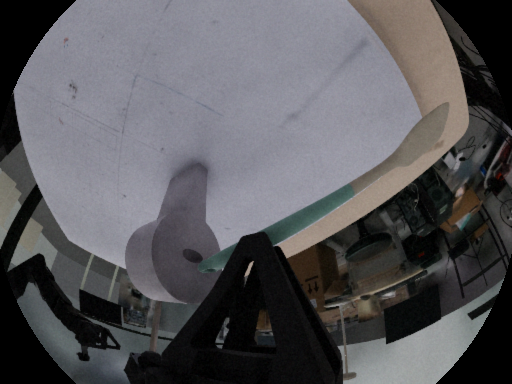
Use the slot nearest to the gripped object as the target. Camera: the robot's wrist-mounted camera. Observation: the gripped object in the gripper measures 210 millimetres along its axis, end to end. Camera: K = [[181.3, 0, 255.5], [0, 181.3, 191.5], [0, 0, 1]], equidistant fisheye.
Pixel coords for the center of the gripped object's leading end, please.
[200, 270]
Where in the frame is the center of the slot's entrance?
[193, 256]
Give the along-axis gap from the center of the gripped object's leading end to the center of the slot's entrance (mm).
7 mm
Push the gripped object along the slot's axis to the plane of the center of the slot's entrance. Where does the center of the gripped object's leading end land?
[193, 271]
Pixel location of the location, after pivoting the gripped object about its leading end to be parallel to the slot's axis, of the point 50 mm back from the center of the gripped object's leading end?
[267, 259]
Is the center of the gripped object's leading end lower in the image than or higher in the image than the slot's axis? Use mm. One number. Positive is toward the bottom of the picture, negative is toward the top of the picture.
11
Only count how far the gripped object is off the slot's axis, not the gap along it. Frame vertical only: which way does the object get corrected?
Toward the top
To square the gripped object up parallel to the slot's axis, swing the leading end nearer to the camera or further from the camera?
further
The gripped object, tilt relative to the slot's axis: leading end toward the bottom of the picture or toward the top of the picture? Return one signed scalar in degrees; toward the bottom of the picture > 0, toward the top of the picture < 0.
13
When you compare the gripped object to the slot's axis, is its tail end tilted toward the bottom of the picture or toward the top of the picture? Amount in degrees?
up, 13°
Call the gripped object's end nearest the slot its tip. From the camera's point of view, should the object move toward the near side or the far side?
Toward the far side.
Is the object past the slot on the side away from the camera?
No
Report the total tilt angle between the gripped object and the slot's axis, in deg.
14°
